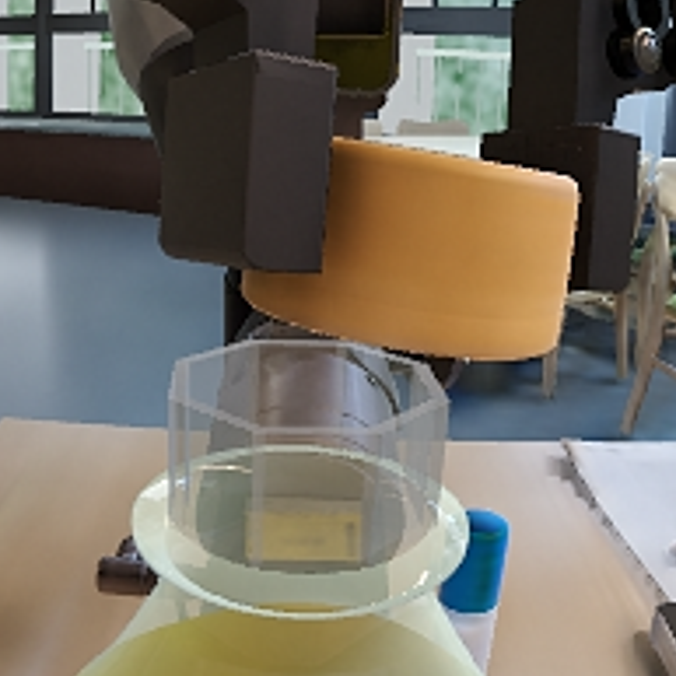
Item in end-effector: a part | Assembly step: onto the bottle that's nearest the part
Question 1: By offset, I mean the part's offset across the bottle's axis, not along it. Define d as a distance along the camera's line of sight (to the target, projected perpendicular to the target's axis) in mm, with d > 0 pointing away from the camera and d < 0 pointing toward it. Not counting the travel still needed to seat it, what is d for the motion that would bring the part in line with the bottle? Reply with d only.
-9.3

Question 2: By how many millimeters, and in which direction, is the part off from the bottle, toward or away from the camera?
9.3 mm away from the camera

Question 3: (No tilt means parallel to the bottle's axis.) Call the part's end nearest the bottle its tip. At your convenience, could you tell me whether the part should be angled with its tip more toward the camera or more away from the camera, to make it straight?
Away

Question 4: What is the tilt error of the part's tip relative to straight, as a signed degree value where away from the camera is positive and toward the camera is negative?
-5°

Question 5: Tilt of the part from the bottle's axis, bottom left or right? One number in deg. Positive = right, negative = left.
-6

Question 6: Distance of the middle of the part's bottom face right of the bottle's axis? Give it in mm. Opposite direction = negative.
8.4

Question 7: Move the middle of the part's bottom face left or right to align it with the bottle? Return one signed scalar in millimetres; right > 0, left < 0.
-8.4
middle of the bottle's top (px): x=305, y=380
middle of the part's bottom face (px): x=398, y=316
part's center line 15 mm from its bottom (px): x=423, y=165
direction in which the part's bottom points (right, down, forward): [-0.15, 0.98, 0.15]
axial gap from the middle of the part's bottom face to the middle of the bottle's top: 3.8 mm
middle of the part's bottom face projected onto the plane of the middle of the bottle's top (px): x=396, y=353
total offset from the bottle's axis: 12.5 mm
